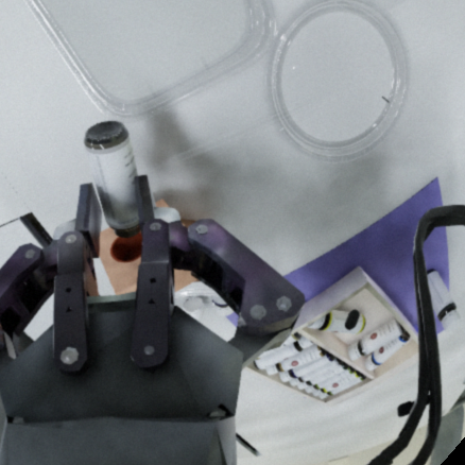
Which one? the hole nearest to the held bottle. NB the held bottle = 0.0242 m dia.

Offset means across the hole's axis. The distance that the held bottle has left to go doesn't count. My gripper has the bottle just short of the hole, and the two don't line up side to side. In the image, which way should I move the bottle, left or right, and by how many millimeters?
Left, 4.9 mm
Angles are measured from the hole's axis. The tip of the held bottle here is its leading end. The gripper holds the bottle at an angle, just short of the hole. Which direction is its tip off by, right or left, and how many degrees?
Left, 9 degrees
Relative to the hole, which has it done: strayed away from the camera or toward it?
toward
